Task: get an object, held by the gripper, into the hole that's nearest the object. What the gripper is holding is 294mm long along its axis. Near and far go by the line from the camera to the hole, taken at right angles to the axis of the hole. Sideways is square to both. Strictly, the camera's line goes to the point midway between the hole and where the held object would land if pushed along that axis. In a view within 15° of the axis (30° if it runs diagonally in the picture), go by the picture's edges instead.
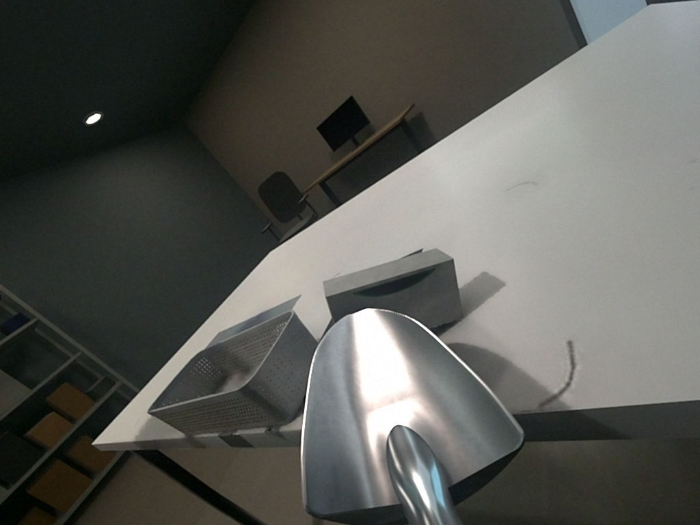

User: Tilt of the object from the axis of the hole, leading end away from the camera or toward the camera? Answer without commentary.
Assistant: Toward
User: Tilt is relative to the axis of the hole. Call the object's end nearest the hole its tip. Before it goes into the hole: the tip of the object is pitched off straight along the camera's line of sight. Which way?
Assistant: Toward the lens
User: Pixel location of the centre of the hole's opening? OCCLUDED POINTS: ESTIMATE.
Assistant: [395, 286]
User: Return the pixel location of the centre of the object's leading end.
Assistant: [356, 312]
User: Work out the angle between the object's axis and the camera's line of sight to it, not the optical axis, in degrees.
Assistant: 28.4°
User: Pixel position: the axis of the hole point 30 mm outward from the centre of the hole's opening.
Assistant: [407, 302]
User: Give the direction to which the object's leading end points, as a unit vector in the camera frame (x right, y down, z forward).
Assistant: [-0.15, -0.30, 0.94]
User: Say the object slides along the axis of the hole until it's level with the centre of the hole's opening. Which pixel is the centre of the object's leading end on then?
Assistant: [353, 304]
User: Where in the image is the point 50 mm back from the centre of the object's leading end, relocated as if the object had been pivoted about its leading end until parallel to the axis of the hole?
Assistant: [370, 351]
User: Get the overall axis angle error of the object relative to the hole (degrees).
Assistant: 1.7°
